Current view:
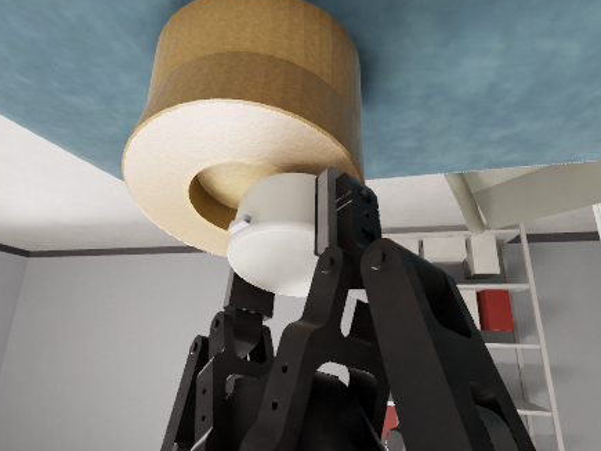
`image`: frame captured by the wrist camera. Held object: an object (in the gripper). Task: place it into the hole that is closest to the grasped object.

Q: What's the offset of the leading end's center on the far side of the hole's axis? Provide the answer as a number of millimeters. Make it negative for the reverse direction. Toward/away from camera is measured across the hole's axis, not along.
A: -9.5
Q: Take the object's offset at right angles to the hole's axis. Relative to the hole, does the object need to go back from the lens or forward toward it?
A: Back from the lens, 9.5 mm.
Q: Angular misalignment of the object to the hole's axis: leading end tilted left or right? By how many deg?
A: 2.1 degrees right
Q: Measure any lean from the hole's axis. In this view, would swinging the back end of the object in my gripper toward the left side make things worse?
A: Yes
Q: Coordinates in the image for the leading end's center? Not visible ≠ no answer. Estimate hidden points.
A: (298, 216)
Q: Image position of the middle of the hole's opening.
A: (246, 203)
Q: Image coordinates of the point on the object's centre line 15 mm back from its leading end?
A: (295, 243)
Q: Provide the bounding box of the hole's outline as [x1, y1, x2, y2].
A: [188, 162, 302, 235]
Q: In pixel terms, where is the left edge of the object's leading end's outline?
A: (239, 206)
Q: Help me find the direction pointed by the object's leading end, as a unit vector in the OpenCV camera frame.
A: [0.10, -0.79, 0.60]
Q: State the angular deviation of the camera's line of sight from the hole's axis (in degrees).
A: 52.0
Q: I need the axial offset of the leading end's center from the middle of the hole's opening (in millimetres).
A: 10.6
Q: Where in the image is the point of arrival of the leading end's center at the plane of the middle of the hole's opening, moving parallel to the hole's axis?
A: (300, 198)
